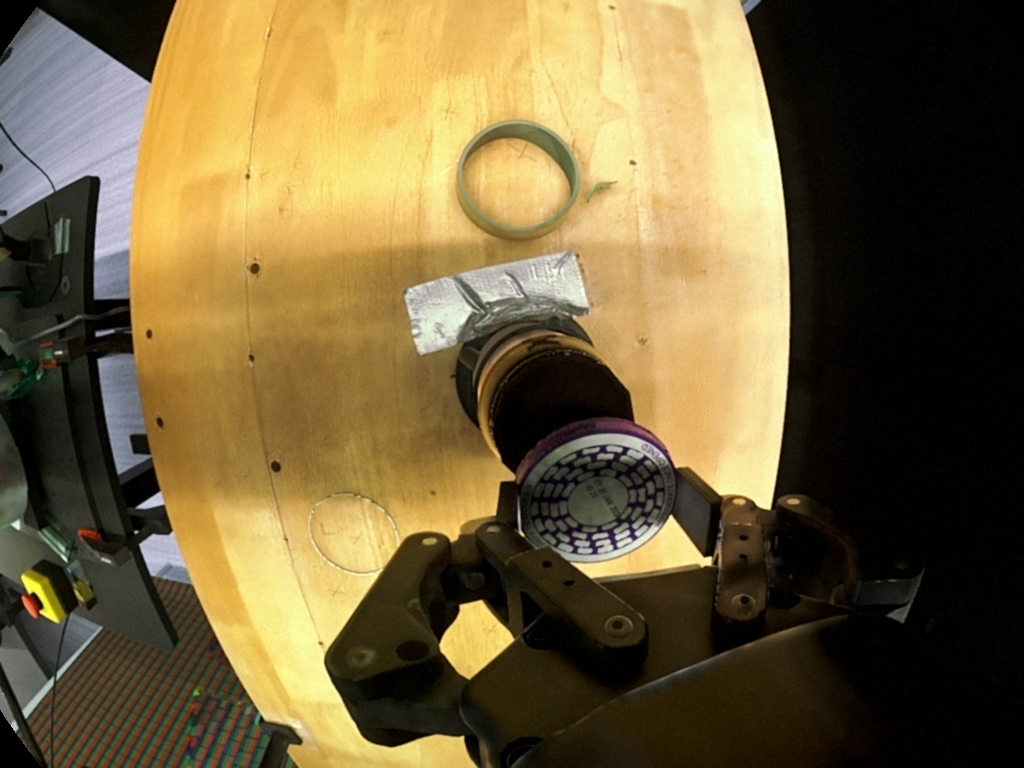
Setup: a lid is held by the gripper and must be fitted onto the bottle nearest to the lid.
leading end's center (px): (595,491)
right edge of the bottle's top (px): (635,425)
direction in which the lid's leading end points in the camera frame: [-0.01, -0.35, 0.94]
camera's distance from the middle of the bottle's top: 17.3 cm
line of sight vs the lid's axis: 37°
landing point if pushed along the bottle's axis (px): (588,480)
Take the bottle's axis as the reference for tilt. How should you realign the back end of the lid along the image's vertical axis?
Tilt it up
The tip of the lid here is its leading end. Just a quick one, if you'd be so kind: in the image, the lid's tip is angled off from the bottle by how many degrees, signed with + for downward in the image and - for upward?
-11°
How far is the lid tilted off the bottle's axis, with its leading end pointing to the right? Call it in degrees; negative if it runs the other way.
4
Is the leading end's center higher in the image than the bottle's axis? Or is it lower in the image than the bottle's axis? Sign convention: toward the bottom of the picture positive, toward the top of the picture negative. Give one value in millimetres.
24.2
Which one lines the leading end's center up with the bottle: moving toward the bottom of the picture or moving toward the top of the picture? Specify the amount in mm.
up, 24.2 mm
